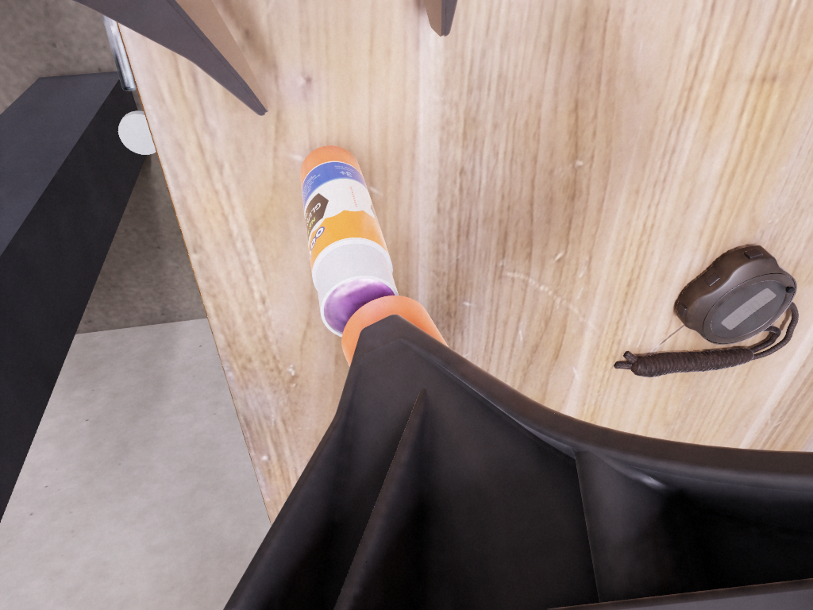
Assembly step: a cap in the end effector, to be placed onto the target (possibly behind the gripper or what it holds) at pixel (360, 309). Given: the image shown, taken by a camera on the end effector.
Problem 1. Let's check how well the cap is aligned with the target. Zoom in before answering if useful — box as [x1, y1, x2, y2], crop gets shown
[270, 230, 480, 440]
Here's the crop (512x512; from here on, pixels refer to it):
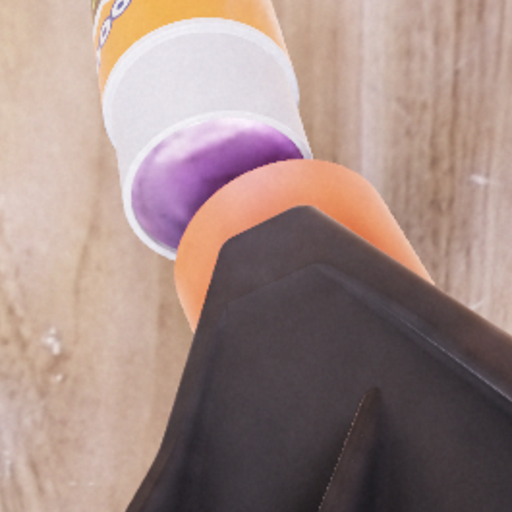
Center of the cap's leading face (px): (284, 256)
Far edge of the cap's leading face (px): (305, 339)
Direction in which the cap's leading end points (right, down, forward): [-0.31, -0.51, 0.80]
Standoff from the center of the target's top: 11.9 mm
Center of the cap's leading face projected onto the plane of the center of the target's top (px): (268, 195)
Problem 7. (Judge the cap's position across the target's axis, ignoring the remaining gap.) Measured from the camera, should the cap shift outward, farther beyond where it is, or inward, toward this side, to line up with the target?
Inward
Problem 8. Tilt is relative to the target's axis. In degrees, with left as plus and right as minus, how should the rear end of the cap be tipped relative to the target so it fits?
+7.3°
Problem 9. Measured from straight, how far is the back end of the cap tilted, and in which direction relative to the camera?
4.6°, toward the camera
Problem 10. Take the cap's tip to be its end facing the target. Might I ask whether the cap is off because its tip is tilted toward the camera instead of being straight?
No
